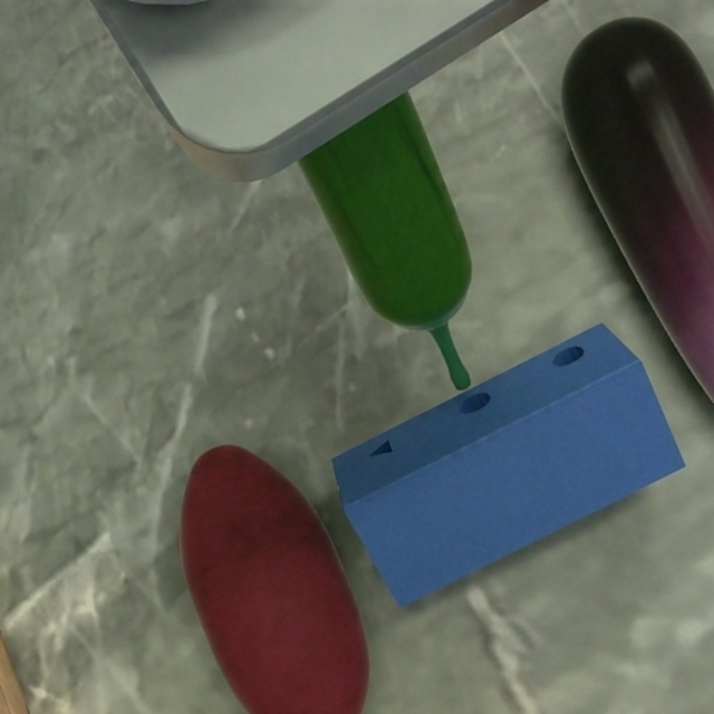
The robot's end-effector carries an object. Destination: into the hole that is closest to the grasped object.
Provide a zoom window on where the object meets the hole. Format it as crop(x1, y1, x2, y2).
crop(360, 290, 530, 460)
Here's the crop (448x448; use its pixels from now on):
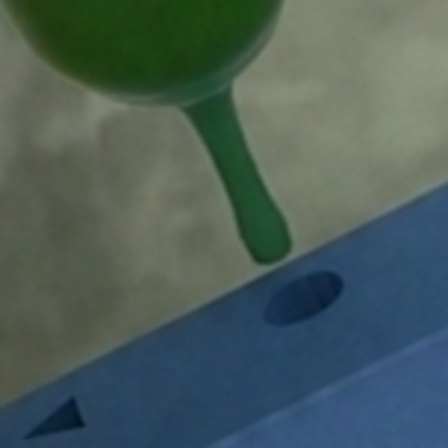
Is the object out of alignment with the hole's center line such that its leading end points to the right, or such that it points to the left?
left
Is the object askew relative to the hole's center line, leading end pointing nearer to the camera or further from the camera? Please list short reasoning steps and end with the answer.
If it were straight, the object would be seen about 65° from end-on
It's seen about 50° from end-on
Its tail end leans 65 - 50 = 15° nearer to the camera, so its leading end points further from the camera
Final answer: further
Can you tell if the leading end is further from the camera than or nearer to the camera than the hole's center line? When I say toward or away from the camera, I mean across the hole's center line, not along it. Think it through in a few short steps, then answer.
Leading end at [272, 250], hole at [303, 298]
Gap along the axis ≈ 3.7 mm
Pushed straight in, it lands at [287, 281]
Its miss has a component of 22.1 px further from the camera
Scale that way ≈ 4.52 px/mm
Offset = 22.1 / 4.52 = 4.9 mm
Final answer: further
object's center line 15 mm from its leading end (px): [222, 138]
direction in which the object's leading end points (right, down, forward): [0.37, 0.71, 0.60]
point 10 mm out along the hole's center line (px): [261, 212]
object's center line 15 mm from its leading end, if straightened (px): [208, 121]
